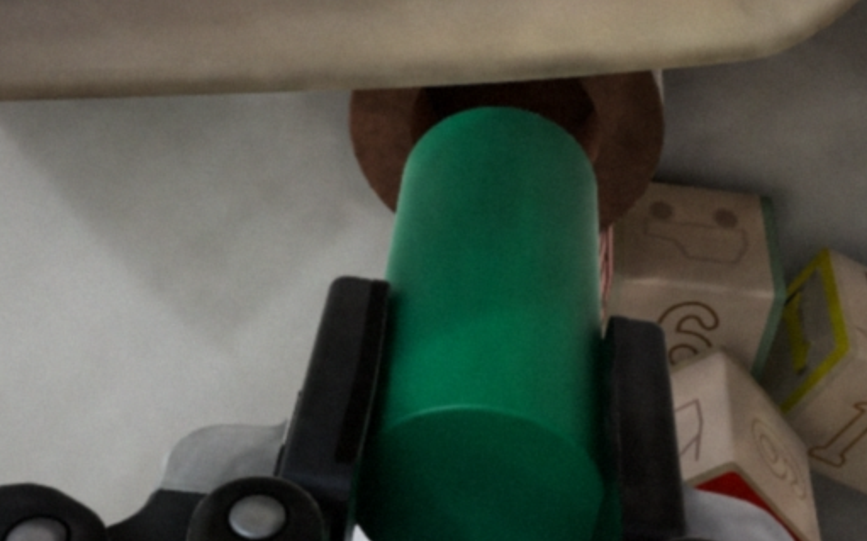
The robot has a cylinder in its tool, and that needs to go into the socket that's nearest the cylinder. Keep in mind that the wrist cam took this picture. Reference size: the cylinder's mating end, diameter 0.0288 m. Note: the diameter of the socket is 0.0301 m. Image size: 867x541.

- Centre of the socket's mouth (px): (504, 134)
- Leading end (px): (499, 191)
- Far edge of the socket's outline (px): (495, 212)
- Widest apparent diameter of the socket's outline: 190 px
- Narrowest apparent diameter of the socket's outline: 163 px
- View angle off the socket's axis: 33 deg
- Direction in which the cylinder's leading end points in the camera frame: [0.07, -0.61, 0.79]
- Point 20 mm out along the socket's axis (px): (495, 209)
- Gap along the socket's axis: 17 mm
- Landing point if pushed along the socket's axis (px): (506, 130)
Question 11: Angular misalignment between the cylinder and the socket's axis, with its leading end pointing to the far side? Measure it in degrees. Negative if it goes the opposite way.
+2
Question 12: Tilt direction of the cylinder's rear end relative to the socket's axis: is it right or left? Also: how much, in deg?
1 deg right
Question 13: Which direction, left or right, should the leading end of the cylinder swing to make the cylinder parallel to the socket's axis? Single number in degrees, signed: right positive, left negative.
+1
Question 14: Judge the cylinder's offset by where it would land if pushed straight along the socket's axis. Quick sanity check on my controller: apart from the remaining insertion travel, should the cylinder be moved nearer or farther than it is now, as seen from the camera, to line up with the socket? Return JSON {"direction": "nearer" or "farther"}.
{"direction": "farther"}
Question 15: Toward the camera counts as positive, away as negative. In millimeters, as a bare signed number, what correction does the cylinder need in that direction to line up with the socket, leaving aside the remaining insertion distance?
-1
